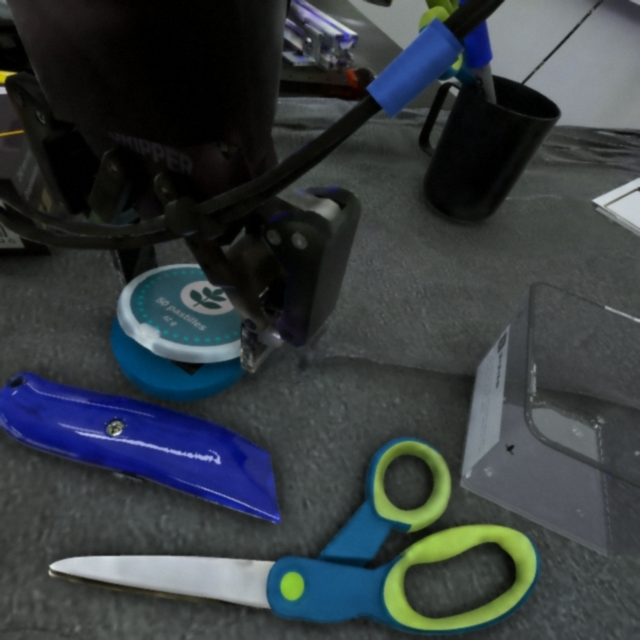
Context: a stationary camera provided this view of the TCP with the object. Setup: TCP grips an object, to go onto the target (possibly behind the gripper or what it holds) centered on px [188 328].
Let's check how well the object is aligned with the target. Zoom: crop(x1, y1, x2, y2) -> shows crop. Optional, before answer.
crop(0, 100, 320, 420)
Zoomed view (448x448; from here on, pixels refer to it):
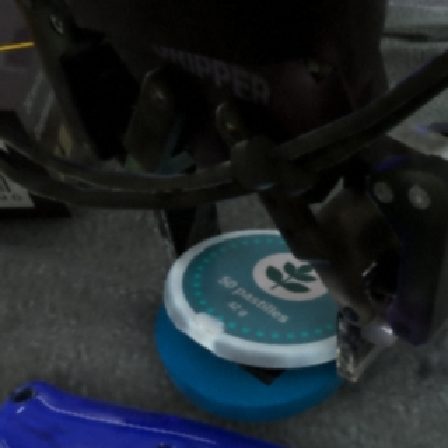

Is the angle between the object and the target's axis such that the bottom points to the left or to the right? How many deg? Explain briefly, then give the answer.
Bottom at (278, 294)
10 mm back along its center line: (280, 274)
If it were straight, that would be at (277, 277)
The difference has a component of 3.3 px to the right
At about 2.81 px/mm, that's 3.3 / 2.81 = 1.2 mm
Its rear end leans asin(1.2 / 10) = 7° that way, so its bottom points to the left
Answer: Left, 7°

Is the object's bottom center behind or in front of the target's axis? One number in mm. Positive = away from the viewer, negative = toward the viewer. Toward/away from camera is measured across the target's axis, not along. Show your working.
Bottom at (278, 294), target at (263, 319)
Gap along the axis ≈ 13.6 mm
Pushed straight on, it lands at (279, 316)
Its miss has a component of 1.8 px away from the viewer
Scale that way ≈ 1.98 px/mm
Offset = 1.8 / 1.98 = 0.9 mm
Answer: 0.9

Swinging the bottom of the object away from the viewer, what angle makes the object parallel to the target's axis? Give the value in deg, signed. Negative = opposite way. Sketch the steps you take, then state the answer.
If it were straight, the object would be seen about 40° from end-on
It's seen about 51° from end-on
Its rear end leans 51 - 40 = 11° away from the viewer, so its bottom points toward the viewer
Answer: 11
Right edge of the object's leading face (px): (377, 298)
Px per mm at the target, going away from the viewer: 2.0
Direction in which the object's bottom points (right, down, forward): [-0.26, 0.76, 0.60]
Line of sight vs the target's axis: 38°
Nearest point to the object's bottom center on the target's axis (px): (261, 297)
